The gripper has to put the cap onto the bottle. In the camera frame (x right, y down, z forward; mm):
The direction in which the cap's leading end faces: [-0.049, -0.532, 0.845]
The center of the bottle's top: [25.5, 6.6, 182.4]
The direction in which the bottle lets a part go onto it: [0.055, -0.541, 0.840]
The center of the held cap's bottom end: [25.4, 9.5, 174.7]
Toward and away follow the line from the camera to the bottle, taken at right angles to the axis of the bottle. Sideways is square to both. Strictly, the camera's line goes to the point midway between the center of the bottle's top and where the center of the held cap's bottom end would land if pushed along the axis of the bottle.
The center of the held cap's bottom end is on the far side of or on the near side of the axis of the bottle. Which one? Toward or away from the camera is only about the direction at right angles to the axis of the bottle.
Near side
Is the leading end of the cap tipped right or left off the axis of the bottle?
Left
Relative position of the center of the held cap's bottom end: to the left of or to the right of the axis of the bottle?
Right
